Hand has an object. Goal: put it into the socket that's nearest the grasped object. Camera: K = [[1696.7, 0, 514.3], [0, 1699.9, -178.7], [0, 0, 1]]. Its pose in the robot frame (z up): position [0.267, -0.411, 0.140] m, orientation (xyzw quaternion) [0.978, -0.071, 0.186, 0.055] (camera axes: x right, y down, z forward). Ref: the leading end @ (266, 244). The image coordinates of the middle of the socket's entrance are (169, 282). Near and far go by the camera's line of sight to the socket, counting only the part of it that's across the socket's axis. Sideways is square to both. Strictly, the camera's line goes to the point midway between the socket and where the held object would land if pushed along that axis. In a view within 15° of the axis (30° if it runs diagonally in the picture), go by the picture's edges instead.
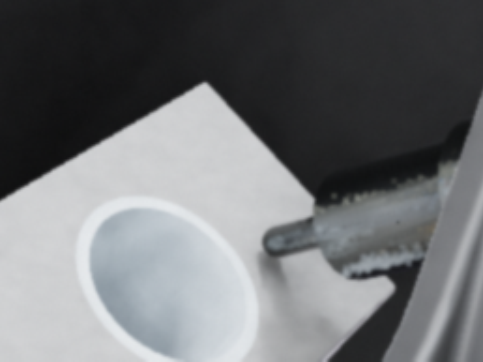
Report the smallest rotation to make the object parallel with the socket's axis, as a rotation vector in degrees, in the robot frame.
[-22, 8, 12]

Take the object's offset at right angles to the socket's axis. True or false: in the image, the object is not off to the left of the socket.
True

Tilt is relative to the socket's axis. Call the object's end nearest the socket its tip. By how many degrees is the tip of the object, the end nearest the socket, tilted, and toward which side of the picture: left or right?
22.4° to the left

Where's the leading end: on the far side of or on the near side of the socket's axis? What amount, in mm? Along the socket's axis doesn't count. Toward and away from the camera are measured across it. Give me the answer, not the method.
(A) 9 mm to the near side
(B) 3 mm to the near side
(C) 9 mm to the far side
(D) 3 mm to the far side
C

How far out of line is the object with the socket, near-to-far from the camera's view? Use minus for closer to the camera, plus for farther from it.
+9 mm

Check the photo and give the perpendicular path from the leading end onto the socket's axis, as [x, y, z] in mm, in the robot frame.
[-7.6, 1.6, 5.7]

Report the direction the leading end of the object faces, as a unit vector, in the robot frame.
[-0.54, -0.29, -0.79]

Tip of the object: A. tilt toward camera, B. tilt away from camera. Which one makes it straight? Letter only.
A

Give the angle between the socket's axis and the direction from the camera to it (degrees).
48.4 degrees

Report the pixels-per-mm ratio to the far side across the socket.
10.1

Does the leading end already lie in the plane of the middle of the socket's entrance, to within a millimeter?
Yes

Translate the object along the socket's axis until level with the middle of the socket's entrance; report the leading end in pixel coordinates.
(260, 250)

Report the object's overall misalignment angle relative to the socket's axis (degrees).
26.5 degrees
